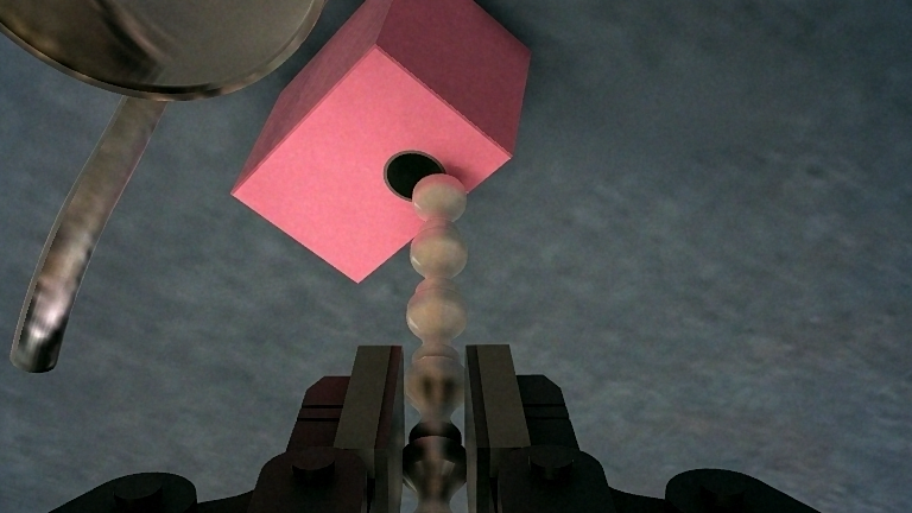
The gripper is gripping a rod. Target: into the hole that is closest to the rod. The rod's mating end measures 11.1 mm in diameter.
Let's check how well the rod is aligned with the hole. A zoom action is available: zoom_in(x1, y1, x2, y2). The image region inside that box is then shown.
zoom_in(350, 120, 570, 340)
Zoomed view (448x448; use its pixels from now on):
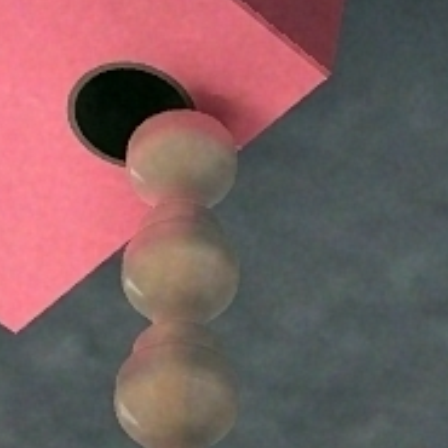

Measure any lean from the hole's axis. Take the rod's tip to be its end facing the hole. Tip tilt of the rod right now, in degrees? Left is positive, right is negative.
+8.5°

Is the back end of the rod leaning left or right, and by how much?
Right, 8.5°

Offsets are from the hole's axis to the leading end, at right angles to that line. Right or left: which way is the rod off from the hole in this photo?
It's off to the right.

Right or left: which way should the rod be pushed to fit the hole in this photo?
It should be pushed to the left.

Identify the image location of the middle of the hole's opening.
(132, 116)

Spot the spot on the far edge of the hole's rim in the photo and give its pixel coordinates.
(120, 160)

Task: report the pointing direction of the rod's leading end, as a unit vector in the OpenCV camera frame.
[0.00, -0.69, 0.72]

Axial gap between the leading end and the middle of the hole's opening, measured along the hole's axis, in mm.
3.6 mm

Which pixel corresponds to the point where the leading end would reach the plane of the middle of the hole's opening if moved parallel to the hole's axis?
(187, 125)

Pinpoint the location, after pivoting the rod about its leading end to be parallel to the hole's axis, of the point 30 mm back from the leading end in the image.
(128, 354)
